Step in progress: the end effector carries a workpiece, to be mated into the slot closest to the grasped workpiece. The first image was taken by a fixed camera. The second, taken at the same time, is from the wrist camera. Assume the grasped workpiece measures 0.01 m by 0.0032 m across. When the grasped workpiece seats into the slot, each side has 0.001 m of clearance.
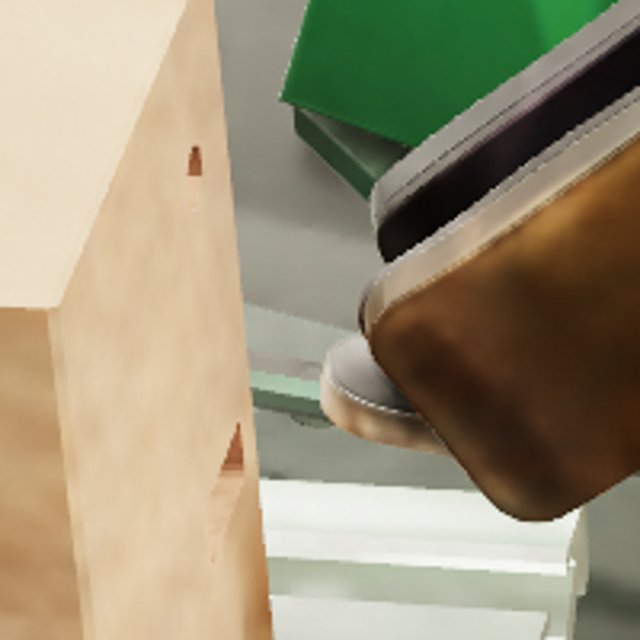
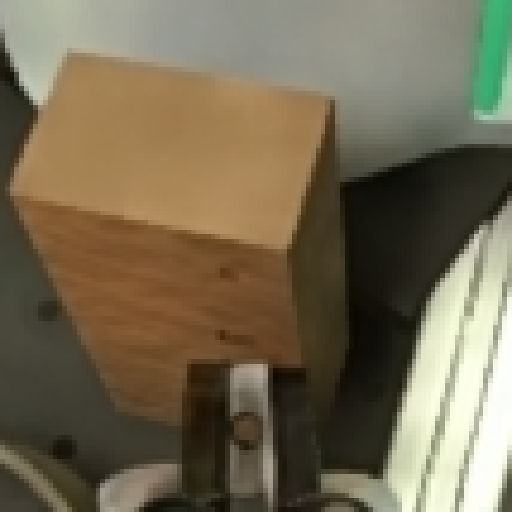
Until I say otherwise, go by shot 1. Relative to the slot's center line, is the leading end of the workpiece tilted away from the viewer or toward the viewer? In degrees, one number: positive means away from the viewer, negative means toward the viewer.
-19
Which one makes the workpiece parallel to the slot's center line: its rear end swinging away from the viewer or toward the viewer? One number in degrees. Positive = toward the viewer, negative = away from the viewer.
19
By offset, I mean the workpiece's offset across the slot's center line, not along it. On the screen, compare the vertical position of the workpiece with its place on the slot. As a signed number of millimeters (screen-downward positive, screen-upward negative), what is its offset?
-8.6 mm
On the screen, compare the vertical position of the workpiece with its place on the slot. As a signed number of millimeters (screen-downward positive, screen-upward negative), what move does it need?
+8.6 mm
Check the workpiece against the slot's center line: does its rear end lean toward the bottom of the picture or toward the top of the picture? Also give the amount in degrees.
8 degrees down
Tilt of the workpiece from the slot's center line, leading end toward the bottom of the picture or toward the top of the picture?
Up
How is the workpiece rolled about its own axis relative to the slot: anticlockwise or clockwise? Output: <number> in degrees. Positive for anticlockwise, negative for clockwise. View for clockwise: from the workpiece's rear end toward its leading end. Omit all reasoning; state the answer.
-1
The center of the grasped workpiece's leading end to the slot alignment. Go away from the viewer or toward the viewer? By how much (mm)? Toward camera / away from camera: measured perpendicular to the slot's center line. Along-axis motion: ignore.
2.3 mm away
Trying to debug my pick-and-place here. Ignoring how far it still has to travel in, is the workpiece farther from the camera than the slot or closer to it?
Closer
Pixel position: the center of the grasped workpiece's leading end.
(322,378)
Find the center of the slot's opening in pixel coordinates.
(225,492)
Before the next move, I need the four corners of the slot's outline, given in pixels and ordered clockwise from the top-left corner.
(239,418), (245,476), (211,568), (205,509)
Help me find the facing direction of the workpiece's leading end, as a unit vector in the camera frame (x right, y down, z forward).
[-0.97, -0.18, -0.17]
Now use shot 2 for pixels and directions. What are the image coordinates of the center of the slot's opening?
(249,342)
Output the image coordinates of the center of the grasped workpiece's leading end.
(250,362)
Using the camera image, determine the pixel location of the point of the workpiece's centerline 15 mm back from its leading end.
(247,448)
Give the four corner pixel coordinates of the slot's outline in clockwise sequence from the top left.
(217,329), (280,343), (282,354), (220,341)
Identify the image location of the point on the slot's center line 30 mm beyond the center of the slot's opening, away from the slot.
(204,494)
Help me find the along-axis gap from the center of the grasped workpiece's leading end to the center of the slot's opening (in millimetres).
7.2
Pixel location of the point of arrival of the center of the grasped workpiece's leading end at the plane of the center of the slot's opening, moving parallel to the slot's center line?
(261,326)
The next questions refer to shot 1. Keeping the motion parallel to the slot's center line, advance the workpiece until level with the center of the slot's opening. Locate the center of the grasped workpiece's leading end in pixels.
(224,373)
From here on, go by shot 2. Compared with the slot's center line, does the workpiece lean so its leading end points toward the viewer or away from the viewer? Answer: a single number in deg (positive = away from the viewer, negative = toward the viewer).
-15
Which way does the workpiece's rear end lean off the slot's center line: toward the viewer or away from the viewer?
Away
